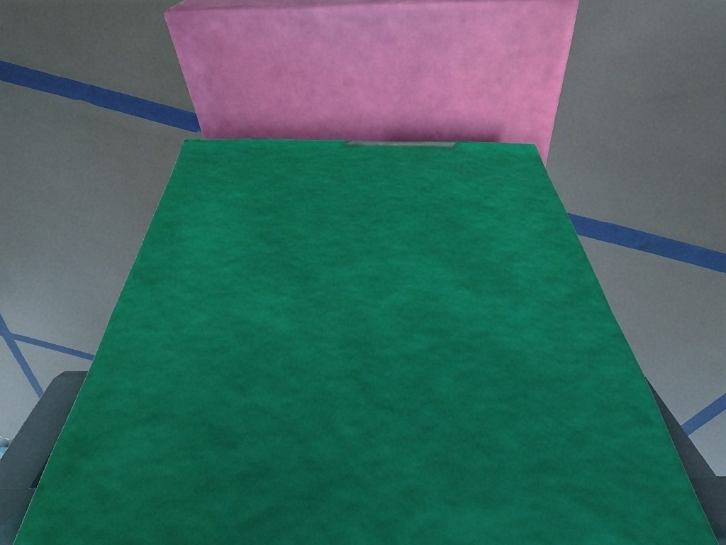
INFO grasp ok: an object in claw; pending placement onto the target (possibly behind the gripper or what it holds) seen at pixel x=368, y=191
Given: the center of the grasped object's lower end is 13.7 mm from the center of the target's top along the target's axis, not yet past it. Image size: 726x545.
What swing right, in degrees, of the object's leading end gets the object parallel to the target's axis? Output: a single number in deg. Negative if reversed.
14
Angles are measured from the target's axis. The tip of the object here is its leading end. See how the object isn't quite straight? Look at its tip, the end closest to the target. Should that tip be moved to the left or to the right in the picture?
Right
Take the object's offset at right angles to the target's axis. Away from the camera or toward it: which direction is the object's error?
Away from the camera.
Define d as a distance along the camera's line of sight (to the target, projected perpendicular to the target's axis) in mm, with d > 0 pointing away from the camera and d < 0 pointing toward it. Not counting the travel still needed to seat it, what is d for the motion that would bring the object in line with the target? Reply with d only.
-7.5
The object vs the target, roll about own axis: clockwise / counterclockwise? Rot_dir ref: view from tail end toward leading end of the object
Clockwise
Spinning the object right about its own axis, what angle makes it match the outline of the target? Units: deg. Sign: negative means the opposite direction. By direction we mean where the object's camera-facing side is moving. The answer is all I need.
-7
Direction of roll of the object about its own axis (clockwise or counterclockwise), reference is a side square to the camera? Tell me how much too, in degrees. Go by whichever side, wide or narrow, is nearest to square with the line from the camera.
4 degrees clockwise
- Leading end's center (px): [358, 277]
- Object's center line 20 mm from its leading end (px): [364, 382]
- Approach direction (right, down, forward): [0.19, -0.68, 0.71]
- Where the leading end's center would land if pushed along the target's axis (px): [373, 226]
